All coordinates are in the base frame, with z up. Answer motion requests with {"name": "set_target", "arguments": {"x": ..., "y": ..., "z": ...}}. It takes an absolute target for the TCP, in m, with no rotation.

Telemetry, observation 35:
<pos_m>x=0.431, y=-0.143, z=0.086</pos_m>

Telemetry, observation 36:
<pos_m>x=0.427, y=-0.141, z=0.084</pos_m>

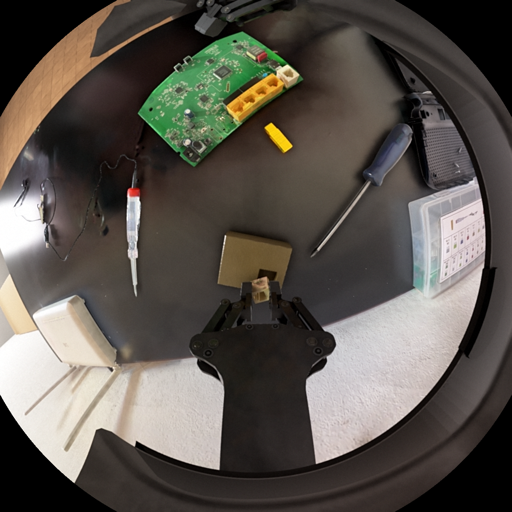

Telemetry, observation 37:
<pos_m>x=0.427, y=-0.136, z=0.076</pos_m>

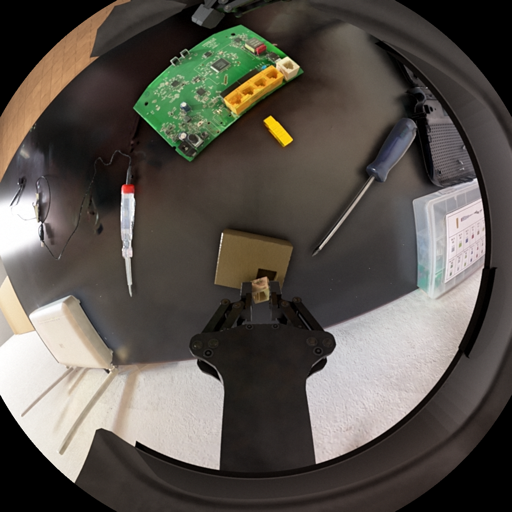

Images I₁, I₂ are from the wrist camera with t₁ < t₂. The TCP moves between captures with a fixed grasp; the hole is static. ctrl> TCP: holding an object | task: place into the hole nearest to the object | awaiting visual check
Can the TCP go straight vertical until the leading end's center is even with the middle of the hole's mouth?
{"name": "set_target", "arguments": {"x": 0.427, "y": -0.136, "z": 0.072}}
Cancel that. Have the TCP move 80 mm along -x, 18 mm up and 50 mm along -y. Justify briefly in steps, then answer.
Now at x=0.427, y=-0.136, z=0.076
Move by x=-0.080, y=-0.050, z=0.018
x: 0.427 - 0.080 = 0.347
y: -0.136 - 0.050 = -0.186
z: 0.076 + 0.018 = 0.094
So: {"name": "set_target", "arguments": {"x": 0.347, "y": -0.186, "z": 0.094}}
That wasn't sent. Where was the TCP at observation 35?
x=0.431, y=-0.143, z=0.086
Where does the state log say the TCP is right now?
x=0.427, y=-0.136, z=0.076
